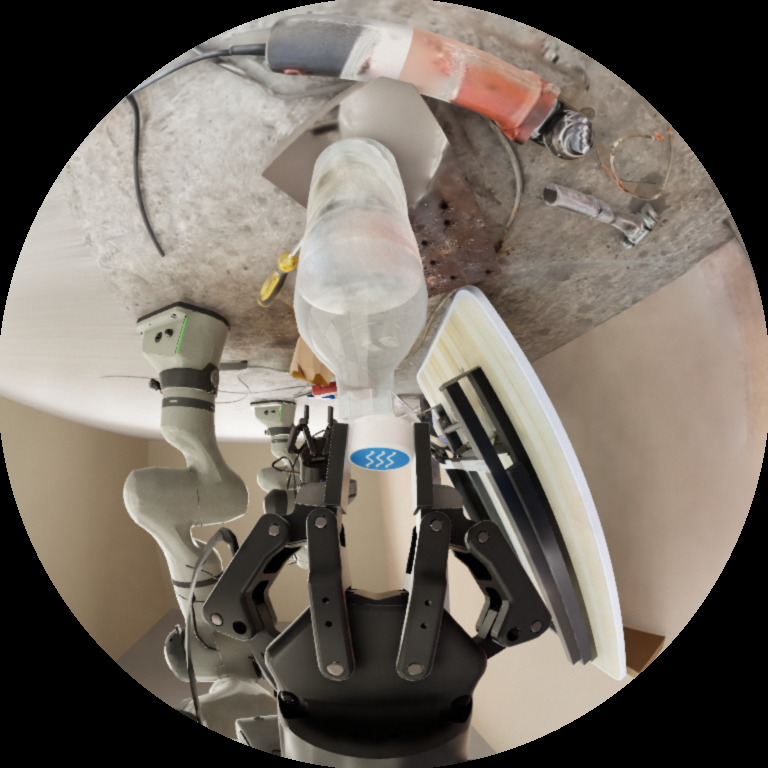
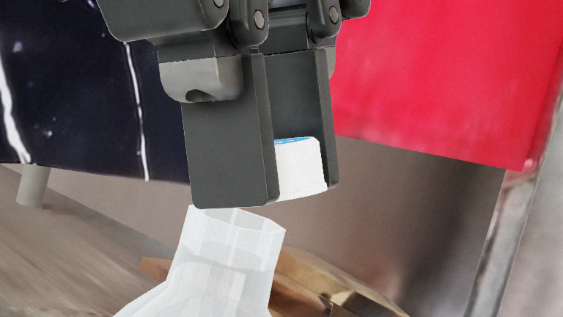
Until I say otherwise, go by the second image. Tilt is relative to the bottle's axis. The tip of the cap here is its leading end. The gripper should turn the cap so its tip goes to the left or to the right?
So the tip goes to the left.
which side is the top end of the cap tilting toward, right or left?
left
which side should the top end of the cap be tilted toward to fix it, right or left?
right
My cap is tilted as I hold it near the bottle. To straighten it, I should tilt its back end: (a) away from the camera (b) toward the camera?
b
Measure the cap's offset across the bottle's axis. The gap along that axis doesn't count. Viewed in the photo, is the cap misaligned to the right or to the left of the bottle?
Right
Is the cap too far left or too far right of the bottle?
right
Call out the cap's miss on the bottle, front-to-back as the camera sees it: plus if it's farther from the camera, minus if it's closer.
+3 mm
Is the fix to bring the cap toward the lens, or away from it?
Toward the lens, 3 mm.
